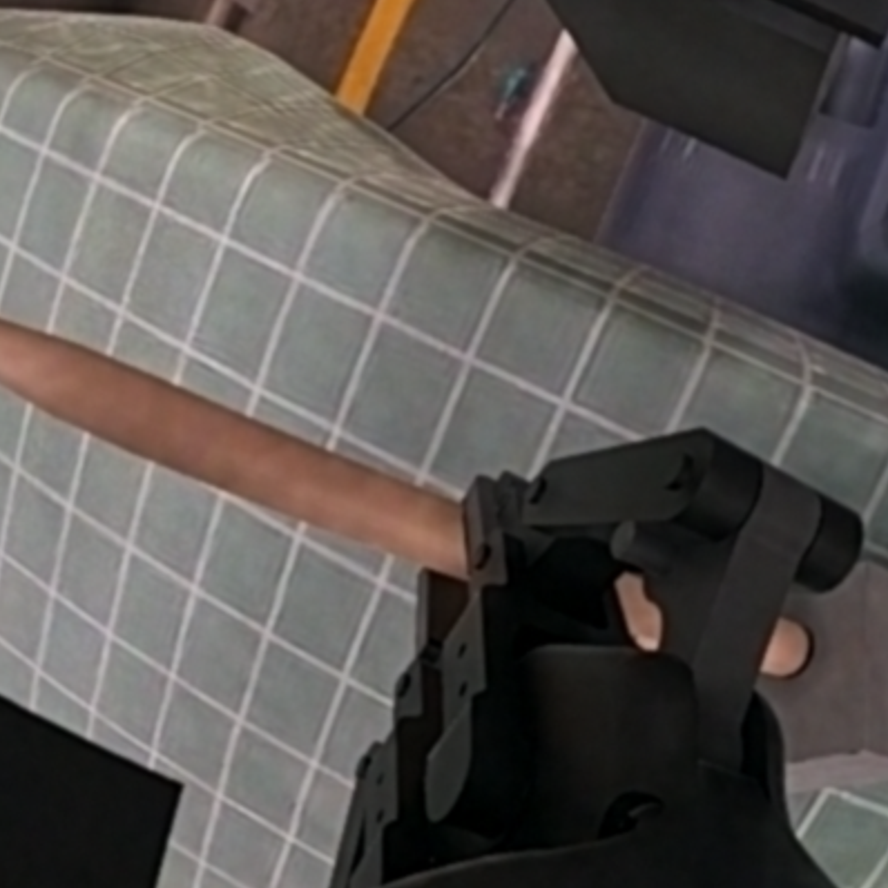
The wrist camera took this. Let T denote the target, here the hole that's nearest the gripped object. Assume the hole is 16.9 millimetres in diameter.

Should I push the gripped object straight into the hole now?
Not yet. Swing the gripped object's rear end 3° up in the image, pivoting on its leading end. Shift the gripped object 1.8 mm farther from the camera. Then push it straight in.
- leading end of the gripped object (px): (792,650)
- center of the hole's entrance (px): (792,650)
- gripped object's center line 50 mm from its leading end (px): (662,610)
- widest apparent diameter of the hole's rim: 58 px
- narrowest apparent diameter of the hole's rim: 41 px
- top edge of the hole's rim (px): (803,624)
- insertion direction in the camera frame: [0.76, 0.44, 0.48]
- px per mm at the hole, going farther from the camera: 2.4
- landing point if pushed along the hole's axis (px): (796,652)
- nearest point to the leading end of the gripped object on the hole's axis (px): (788,649)
